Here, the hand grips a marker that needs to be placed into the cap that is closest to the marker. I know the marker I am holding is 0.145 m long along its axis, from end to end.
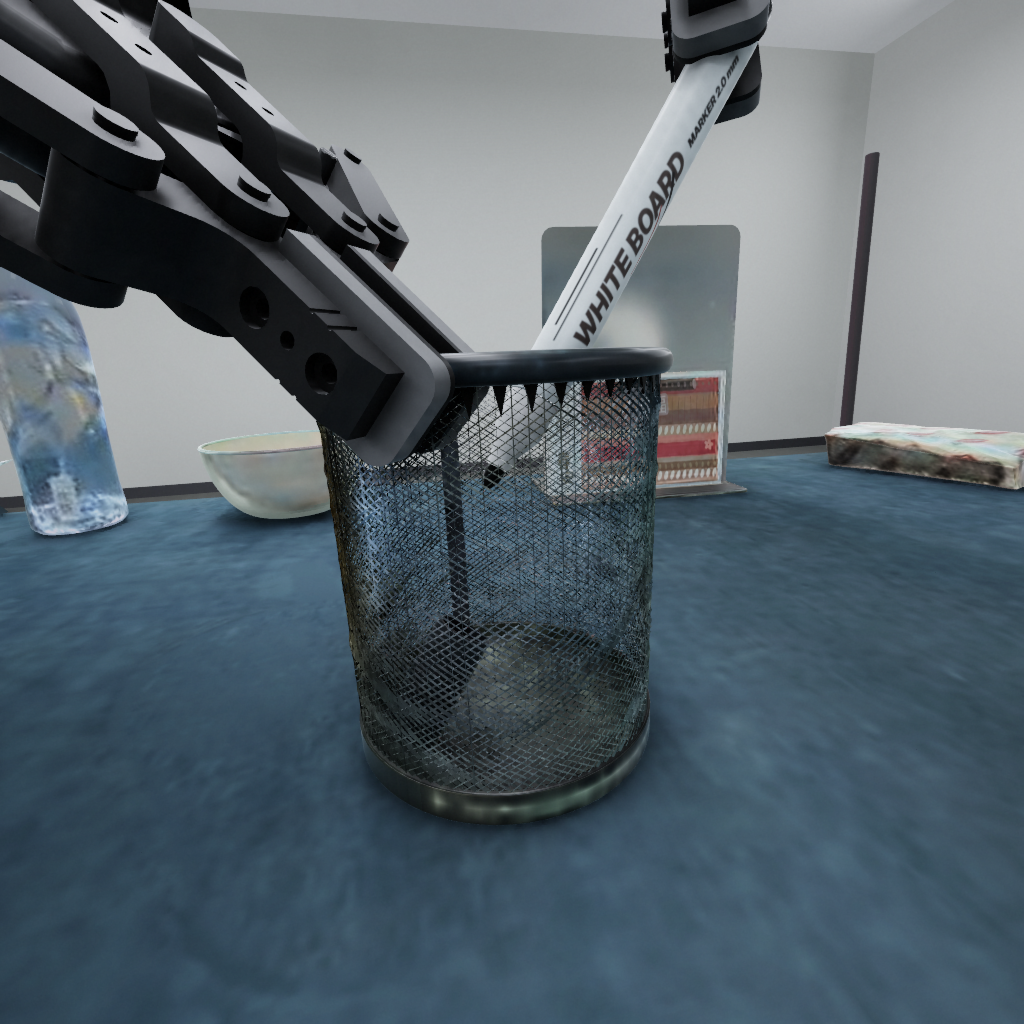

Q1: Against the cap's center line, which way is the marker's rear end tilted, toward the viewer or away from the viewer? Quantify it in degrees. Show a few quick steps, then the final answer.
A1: Leading end at (486, 488)
50 mm back along its center line: (577, 319)
If it were straight, that would be at (577, 317)
The difference has a component of 1.9 px away from the viewer
At about 1.42 px/mm, that's 1.9 / 1.42 = 1.3 mm
Its rear end leans asin(1.3 / 50) = 1° that way, so its leading end points toward the viewer
=> Away, 1°

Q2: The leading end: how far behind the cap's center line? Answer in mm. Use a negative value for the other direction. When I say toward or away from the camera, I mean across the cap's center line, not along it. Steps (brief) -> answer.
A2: Leading end at (486, 488), cap at (464, 629)
Gap along the axis ≈ 34.2 mm
Pushed straight in, it lands at (423, 604)
Its miss has a component of 2.2 px away from the viewer
Scale that way ≈ 0.94 px/mm
Offset = 2.2 / 0.94 = 2.3 mm
=> 2.3

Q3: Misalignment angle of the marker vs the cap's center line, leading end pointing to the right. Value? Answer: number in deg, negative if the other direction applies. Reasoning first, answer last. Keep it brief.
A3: Leading end at (486, 488)
50 mm back along its center line: (577, 319)
If it were straight, that would be at (577, 317)
The difference has a component of 0.4 px to the right
At about 3.86 px/mm, that's 0.4 / 3.86 = 0.1 mm
Its rear end leans asin(0.1 / 50) = 0° that way
=> 0
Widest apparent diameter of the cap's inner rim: 50 px
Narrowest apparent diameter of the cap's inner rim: 12 px
